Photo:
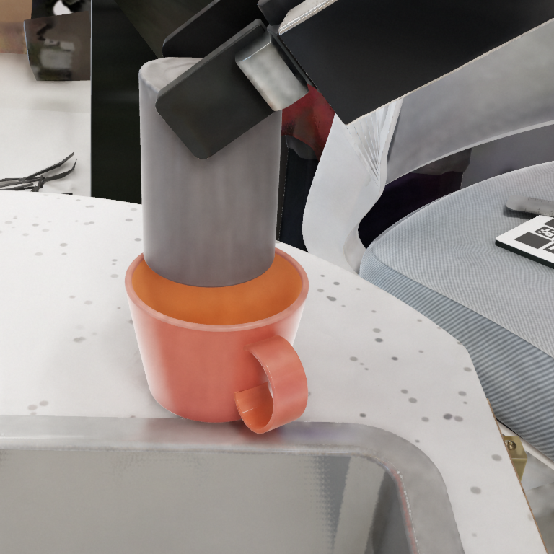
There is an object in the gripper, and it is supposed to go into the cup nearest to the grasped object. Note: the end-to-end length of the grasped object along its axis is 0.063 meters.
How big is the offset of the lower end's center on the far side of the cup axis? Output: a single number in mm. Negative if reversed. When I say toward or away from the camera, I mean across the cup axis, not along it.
14

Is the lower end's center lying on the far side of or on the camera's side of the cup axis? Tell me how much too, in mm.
Far side, 14 mm
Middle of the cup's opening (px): [217, 277]
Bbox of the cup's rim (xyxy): [132, 237, 300, 324]
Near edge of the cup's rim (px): [216, 324]
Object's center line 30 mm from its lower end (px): [210, 171]
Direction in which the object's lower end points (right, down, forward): [-0.05, 0.85, 0.52]

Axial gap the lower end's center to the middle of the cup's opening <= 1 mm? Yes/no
Yes
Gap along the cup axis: 0 mm
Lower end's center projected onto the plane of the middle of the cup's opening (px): [209, 255]
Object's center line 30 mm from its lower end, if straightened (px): [211, 170]
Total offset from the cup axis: 14 mm
